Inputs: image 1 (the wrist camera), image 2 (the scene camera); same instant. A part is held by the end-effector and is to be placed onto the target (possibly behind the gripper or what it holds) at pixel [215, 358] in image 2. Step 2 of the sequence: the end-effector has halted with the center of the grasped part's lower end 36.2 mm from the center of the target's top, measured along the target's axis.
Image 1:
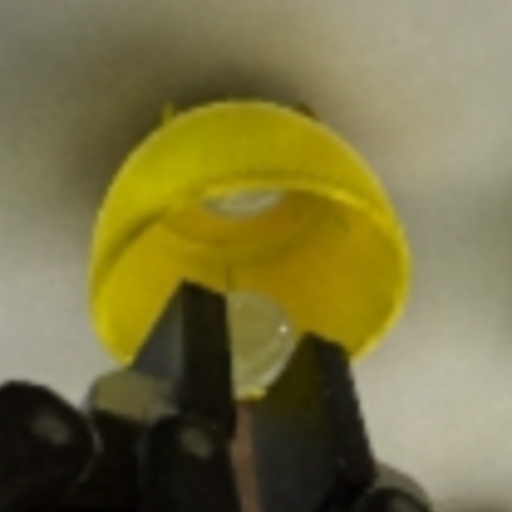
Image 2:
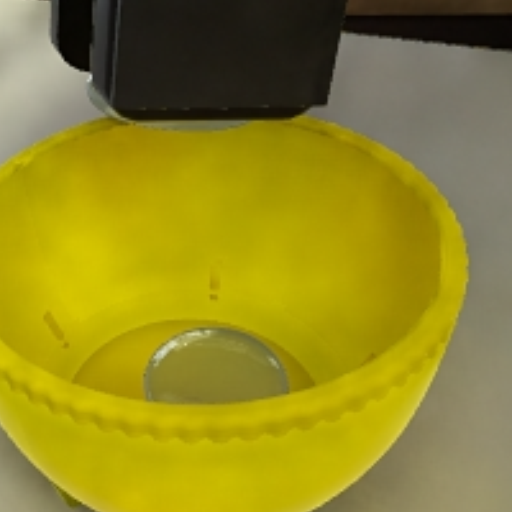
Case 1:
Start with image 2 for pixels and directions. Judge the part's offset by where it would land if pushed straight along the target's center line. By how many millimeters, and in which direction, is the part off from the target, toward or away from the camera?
4 mm away from the camera
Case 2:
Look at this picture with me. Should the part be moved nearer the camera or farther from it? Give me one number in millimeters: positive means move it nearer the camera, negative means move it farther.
+4 mm
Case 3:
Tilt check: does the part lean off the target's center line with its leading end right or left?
Left
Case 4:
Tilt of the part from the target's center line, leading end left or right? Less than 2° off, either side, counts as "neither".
Left
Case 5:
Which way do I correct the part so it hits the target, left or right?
right
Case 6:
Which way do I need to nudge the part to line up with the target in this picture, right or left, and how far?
Right, 5 mm
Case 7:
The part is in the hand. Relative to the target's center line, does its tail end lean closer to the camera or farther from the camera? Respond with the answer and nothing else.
Farther
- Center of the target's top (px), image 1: (244, 192)
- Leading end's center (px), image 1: (235, 336)
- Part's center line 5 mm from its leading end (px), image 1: (238, 353)
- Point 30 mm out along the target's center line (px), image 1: (266, 304)
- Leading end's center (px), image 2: (175, 111)
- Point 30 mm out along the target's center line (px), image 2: (220, 174)
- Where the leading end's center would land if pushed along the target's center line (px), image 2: (179, 338)
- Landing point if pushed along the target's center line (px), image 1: (212, 197)
